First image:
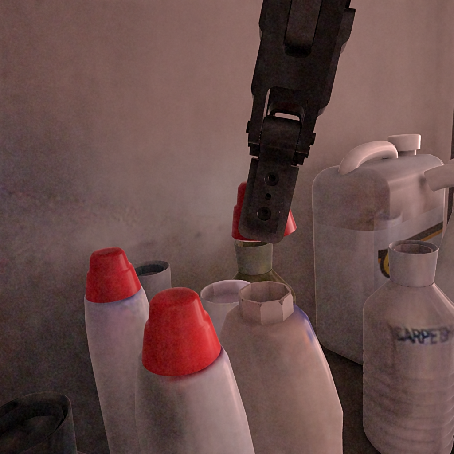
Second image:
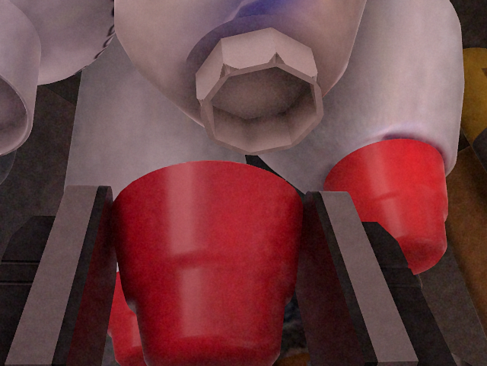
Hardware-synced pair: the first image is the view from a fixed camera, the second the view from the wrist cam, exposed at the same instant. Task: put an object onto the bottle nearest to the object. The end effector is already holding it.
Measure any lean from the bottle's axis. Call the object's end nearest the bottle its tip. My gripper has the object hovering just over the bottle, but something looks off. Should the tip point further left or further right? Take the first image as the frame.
Further left.
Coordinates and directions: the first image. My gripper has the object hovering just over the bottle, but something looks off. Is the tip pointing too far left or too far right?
Too far right.
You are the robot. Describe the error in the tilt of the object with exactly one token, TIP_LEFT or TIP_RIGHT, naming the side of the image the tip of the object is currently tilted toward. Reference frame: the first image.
TIP_RIGHT
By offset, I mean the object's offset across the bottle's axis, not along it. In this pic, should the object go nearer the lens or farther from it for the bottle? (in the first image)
Nearer
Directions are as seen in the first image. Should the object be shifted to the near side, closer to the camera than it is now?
Yes
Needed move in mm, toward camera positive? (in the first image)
13 mm
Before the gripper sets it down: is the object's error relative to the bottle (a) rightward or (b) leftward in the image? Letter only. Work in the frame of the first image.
a
